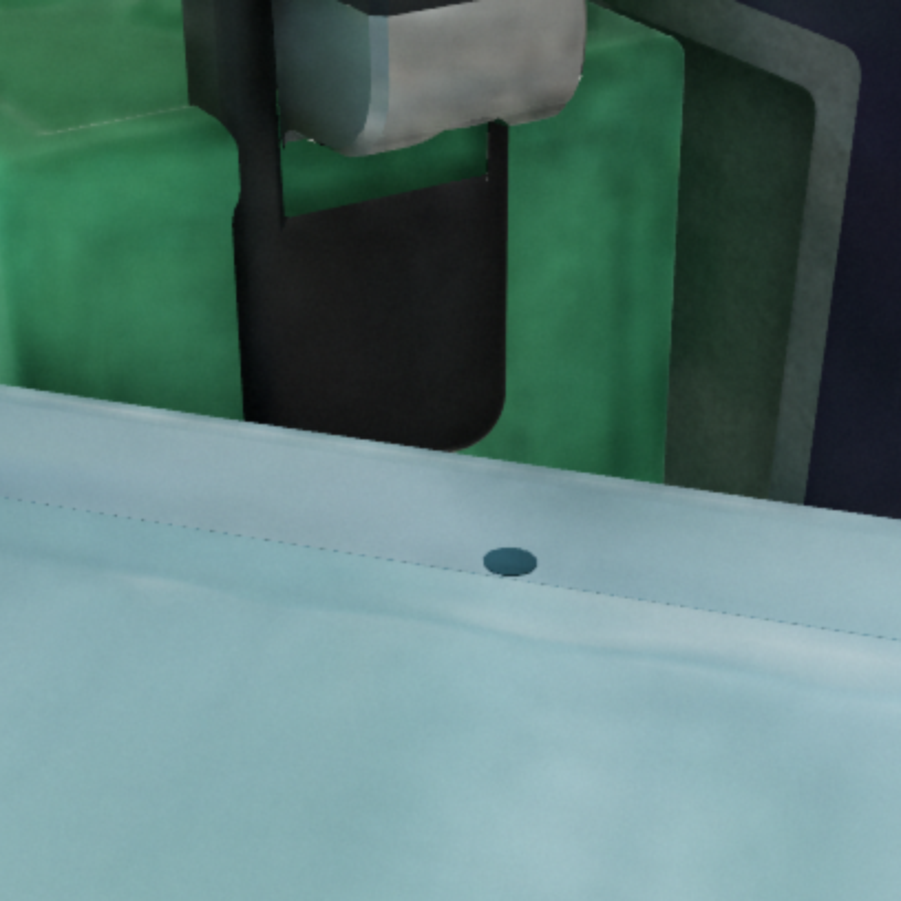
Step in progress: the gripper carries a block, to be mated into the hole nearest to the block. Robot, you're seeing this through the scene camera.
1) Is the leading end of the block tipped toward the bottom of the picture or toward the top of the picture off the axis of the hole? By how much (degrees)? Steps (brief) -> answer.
Leading end at (488, 263)
30 mm back along its center line: (180, 339)
If it were straight, that would be at (182, 324)
The difference has a component of 14.1 px toward the bottom of the picture
At about 12.65 px/mm, that's 14.1 / 12.65 = 1.1 mm
Its back end leans asin(1.1 / 30) = 2° that way, so its leading end points toward the top of the picture
Answer: 2° up
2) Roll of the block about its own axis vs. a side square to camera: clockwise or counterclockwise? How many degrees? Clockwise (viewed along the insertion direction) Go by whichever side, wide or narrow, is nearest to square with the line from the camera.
27° clockwise
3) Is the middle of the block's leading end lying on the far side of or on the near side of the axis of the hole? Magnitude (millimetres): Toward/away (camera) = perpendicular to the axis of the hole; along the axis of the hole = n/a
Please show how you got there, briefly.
Leading end at (488, 263), hole at (565, 317)
Gap along the axis ≈ 4.6 mm
Pushed straight in, it lands at (530, 254)
Its miss has a component of 21.2 px to the far side
Scale that way ≈ 6.4 px/mm
Offset = 21.2 / 6.4 = 3.3 mm
Answer: 3.3 mm to the far side
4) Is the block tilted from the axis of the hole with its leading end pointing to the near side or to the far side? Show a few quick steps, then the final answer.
If it were straight, the block would be seen about 57° from end-on
It's seen about 59° from end-on
Its back end leans 59 - 57 = 2° to the far side, so its leading end points to the near side
Answer: Near side
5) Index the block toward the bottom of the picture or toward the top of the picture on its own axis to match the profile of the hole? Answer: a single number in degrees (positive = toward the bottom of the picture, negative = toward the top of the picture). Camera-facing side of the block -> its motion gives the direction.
0
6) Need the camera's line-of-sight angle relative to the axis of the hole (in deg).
55
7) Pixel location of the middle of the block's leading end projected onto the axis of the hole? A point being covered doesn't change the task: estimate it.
(523, 326)
